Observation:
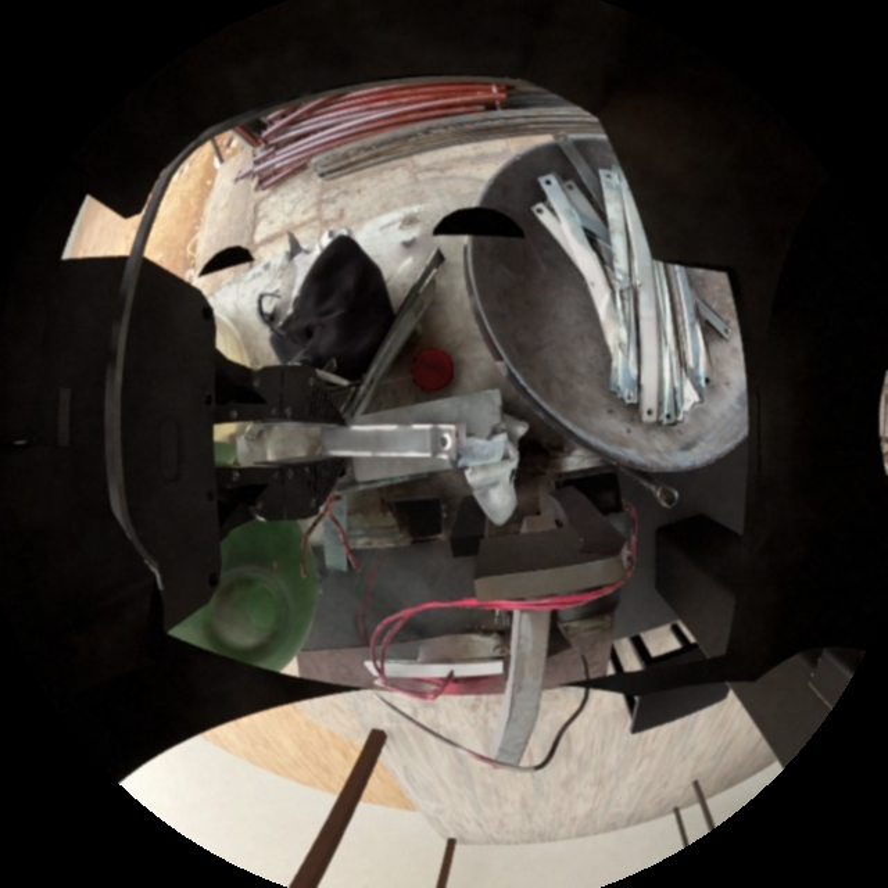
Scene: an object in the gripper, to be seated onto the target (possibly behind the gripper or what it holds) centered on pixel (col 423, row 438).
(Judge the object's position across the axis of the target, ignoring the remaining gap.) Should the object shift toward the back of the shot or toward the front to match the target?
Toward the front

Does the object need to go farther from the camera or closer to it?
Closer to the camera, by 11.8 mm.

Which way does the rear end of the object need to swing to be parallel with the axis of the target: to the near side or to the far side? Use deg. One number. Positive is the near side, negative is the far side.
-8

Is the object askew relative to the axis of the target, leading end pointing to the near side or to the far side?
far side

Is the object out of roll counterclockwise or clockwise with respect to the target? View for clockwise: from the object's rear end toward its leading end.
clockwise

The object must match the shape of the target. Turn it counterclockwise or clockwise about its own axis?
counterclockwise

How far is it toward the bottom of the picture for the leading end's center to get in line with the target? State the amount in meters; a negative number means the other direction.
0.0058

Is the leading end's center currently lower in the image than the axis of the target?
no
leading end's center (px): (403, 434)
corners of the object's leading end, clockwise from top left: (344, 424), (465, 421), (466, 446), (345, 447)
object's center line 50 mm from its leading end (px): (391, 440)
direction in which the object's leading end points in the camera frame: [0.03, -0.09, 1.00]

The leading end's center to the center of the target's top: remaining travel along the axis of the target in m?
Can't tell exactly from nearly end-on: about 0.0000 to 0.0180 m. A side view would settle it.
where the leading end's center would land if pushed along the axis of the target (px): (407, 434)
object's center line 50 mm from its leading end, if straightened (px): (379, 439)
